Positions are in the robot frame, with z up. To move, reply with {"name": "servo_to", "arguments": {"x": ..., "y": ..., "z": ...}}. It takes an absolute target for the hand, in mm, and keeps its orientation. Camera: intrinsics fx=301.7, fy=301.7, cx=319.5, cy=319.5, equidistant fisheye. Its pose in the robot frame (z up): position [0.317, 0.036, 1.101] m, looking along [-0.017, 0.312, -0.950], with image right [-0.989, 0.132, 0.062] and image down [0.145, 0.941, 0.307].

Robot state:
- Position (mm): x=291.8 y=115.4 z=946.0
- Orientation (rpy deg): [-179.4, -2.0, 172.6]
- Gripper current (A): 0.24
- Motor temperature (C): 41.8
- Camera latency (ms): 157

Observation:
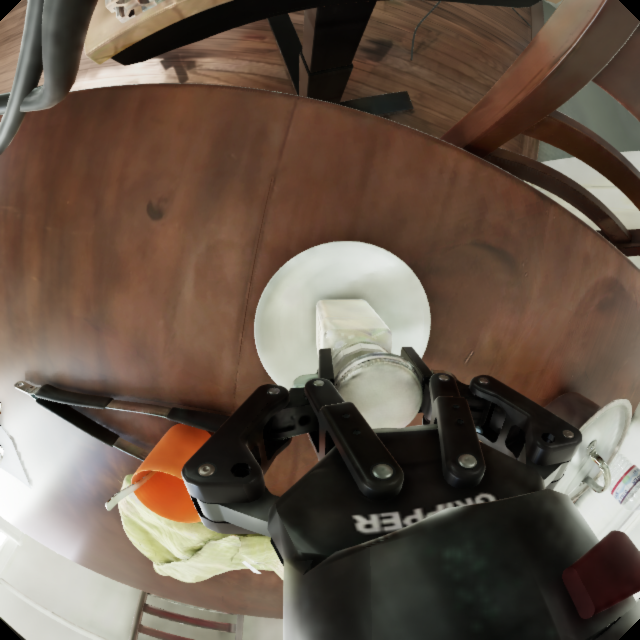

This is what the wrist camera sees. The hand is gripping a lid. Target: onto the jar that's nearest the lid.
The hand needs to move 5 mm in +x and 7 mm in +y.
{"name": "servo_to", "arguments": {"x": 296.8, "y": 122.4, "z": 946.0}}
